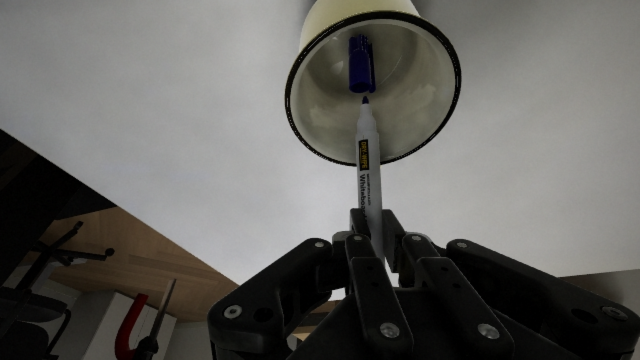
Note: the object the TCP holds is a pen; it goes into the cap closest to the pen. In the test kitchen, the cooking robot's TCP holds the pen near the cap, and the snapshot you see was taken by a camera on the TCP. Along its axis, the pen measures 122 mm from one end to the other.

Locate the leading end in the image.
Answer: [365, 96]
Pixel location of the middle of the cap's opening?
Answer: [360, 87]
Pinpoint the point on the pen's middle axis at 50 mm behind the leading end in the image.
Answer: [368, 166]
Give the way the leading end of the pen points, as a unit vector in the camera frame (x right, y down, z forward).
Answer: [-0.01, -0.98, 0.21]
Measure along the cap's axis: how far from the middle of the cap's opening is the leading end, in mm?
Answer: 8.0 mm
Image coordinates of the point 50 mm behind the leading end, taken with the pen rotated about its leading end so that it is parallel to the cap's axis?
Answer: [368, 166]
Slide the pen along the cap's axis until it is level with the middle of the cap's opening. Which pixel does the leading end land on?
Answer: [364, 85]
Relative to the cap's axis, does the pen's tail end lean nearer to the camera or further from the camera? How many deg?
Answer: 0°
